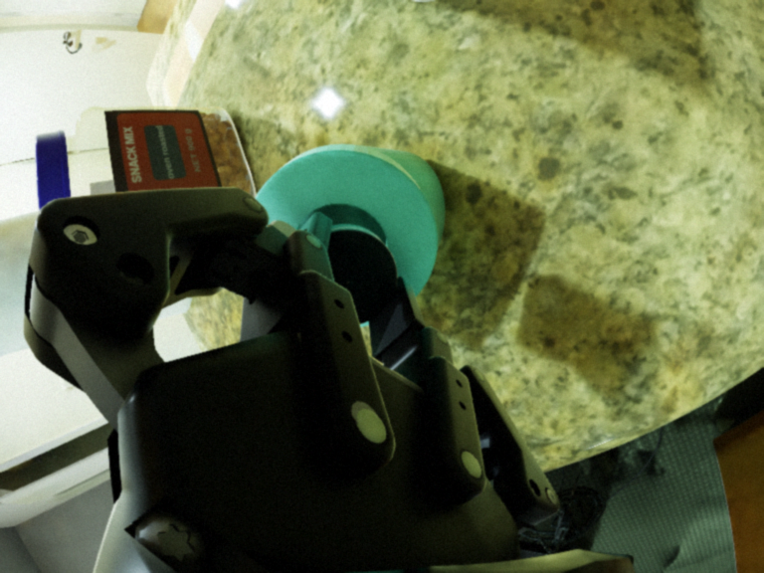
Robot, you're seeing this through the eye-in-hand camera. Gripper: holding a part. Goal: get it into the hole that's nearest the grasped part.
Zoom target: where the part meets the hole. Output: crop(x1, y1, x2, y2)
crop(250, 140, 470, 360)
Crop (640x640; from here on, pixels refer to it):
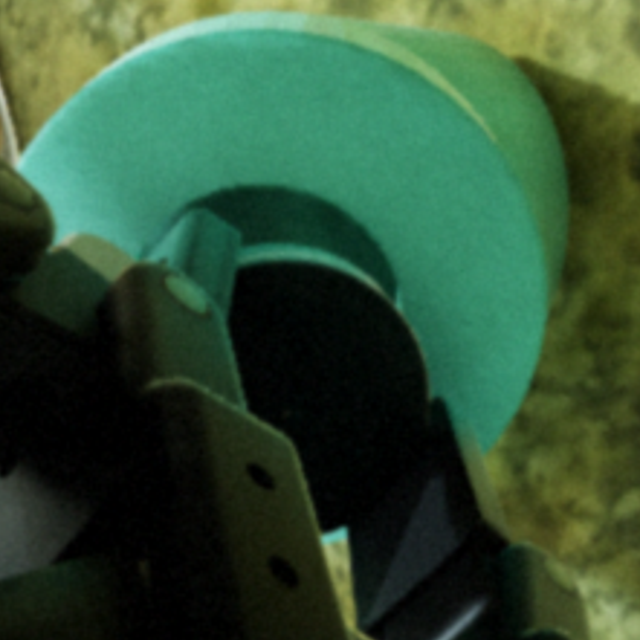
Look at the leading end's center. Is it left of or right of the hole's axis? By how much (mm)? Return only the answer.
Right, 3.0 mm
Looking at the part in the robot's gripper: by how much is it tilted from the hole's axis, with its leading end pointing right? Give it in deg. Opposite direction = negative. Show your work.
Leading end at [275, 379]
10 mm back along its center line: [282, 401]
If it were straight, that would be at [272, 412]
The difference has a component of 9.2 px right
At about 7.26 px/mm, that's 9.2 / 7.26 = 1.3 mm
Its tail end leans asin(1.3 / 10) = 7° that way, so its leading end points left
Final answer: -7
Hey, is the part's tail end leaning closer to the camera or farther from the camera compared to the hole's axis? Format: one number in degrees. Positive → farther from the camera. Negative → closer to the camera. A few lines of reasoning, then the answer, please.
Leading end at [275, 379]
10 mm back along its center line: [282, 401]
If it were straight, that would be at [272, 412]
The difference has a component of 11.5 px closer to the camera
At about 6.36 px/mm, that's 11.5 / 6.36 = 1.8 mm
Its tail end leans asin(1.8 / 10) = 10° that way, so its leading end points farther from the camera
Final answer: -10
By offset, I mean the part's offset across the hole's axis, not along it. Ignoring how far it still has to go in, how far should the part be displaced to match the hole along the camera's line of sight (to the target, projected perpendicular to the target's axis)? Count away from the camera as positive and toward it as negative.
-6.1 mm
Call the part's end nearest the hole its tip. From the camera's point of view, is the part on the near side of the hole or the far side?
The far side.
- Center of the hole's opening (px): [261, 318]
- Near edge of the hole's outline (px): [278, 185]
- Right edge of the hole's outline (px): [399, 335]
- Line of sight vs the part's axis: 19 degrees
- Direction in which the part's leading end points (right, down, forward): [-0.20, -0.35, 0.92]
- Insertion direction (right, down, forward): [-0.05, -0.50, 0.86]
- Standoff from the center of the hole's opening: 7.3 mm
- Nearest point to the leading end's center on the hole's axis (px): [258, 339]
